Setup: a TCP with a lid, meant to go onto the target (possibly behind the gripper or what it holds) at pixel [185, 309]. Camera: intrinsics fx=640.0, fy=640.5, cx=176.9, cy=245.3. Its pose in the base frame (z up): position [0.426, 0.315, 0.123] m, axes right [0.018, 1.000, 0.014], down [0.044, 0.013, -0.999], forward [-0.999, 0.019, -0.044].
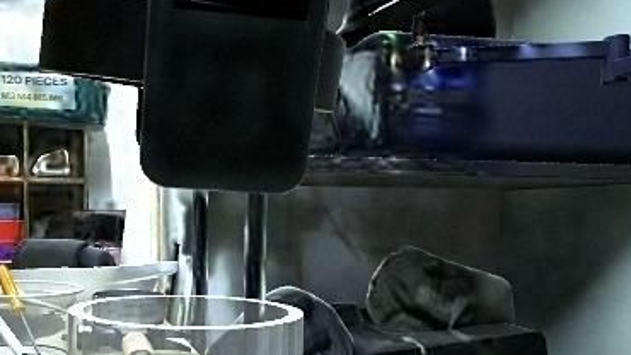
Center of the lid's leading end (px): (186,92)
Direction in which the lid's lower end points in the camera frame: [-0.14, 0.97, 0.21]
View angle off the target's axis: 82 degrees
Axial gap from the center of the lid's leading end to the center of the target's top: 37 mm
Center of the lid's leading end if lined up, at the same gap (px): (188,92)
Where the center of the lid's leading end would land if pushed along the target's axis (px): (183,309)
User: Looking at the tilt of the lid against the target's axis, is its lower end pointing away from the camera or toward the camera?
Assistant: Away
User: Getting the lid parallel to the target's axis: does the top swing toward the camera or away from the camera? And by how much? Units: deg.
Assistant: Away, 10 degrees
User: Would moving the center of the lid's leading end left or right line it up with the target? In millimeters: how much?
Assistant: 0 mm
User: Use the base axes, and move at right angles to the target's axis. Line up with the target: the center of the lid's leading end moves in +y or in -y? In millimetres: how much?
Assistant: 0 mm
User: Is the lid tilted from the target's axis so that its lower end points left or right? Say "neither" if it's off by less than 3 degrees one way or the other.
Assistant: Left
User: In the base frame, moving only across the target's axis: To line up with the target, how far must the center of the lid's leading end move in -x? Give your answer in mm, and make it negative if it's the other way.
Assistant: 0
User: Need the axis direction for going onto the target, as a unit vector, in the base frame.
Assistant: [0.00, 0.00, -1.00]
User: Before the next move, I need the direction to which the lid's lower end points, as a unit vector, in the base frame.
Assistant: [-0.17, -0.12, -0.98]
